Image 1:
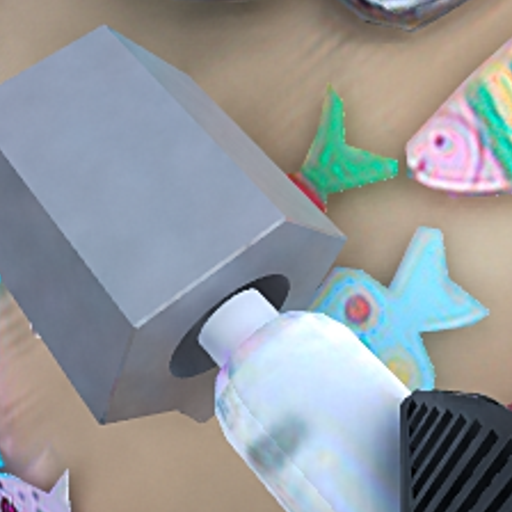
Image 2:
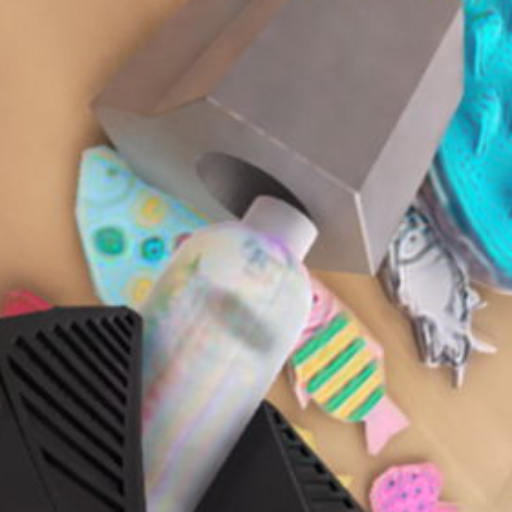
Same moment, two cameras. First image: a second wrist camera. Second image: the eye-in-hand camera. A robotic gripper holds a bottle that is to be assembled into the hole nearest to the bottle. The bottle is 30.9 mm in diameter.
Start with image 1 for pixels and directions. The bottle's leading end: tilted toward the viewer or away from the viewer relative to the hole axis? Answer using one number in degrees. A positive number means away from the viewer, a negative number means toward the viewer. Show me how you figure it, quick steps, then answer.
If it were straight, the bottle would be seen about 69° from end-on
It's seen about 71° from end-on
Its back end leans 71 - 69 = 2° away from the viewer, so its leading end points toward the viewer
Answer: -2
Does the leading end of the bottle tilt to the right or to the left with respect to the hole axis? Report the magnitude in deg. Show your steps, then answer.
Leading end at (229, 317)
30 mm back along its center line: (331, 430)
If it were straight, that would be at (326, 434)
The difference has a component of 6.2 px to the right
At about 5.46 px/mm, that's 6.2 / 5.46 = 1.1 mm
Its back end leans asin(1.1 / 30) = 2° that way, so its leading end points to the left
Answer: left, 2°
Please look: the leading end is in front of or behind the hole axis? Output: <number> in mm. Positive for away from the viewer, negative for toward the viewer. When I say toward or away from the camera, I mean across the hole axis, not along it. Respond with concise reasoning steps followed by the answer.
Image 1: leading end at (229, 317), hole at (232, 327)
Image 2: leading end at (286, 217), hole at (253, 199)
Let g be the gap along the axis, d the offset away from image 1's camera, and s the offset to the right in image 1
s ≈ 0.9 mm
In image 1 it looks -2.0 mm out along the axis: 0.94 g + 0.34 d = -2.0
In image 2 it looks 8.2 mm across the axis (right is positive): -0.76 d + 0.65 s = 8.2
Solving: g = 1.5 mm, d = -10.0 mm
Answer: -10.0
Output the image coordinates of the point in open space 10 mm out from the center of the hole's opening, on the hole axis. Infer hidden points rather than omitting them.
(260, 362)
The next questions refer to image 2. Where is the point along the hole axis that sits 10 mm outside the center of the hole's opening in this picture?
(229, 234)
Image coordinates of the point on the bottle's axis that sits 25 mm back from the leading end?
(225, 313)
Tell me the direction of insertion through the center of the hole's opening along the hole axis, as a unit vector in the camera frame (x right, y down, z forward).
[0.47, -0.74, 0.48]
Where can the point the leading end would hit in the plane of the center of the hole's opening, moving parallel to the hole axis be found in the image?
(289, 212)
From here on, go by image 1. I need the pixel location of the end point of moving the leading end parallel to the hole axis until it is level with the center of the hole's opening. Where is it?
(224, 311)
